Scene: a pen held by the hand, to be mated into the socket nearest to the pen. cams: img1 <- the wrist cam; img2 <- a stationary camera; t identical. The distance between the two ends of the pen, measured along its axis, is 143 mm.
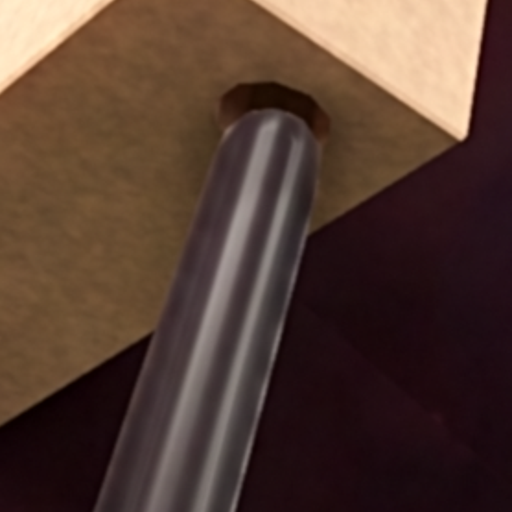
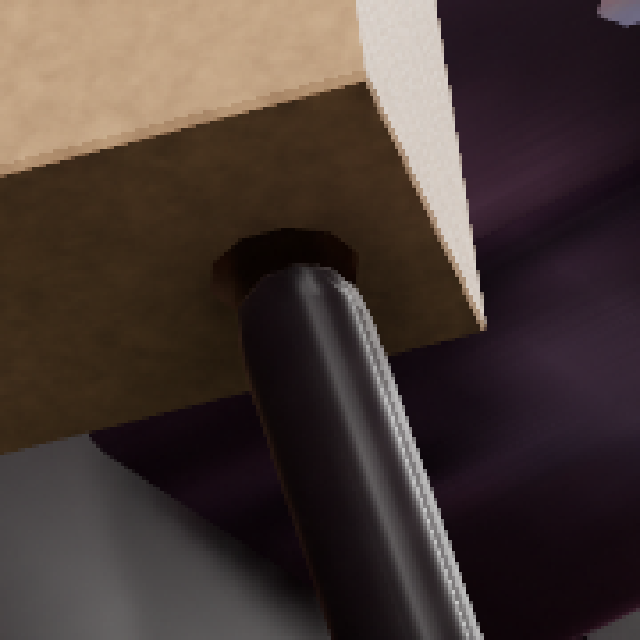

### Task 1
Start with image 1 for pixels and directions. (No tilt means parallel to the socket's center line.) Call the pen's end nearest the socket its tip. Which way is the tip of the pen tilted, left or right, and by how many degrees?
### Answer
Right, 2.5 degrees
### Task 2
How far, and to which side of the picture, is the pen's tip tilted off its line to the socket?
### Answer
2.5° to the right
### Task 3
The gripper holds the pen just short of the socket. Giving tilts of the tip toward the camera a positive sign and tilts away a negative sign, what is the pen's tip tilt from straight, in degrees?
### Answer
-12.1°
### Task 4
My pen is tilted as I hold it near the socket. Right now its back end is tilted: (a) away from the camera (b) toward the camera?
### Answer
b
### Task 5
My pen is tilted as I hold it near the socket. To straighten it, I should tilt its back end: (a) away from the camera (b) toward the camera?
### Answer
a
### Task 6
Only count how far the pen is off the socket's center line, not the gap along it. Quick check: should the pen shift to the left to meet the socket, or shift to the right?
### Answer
It should shift to the left.
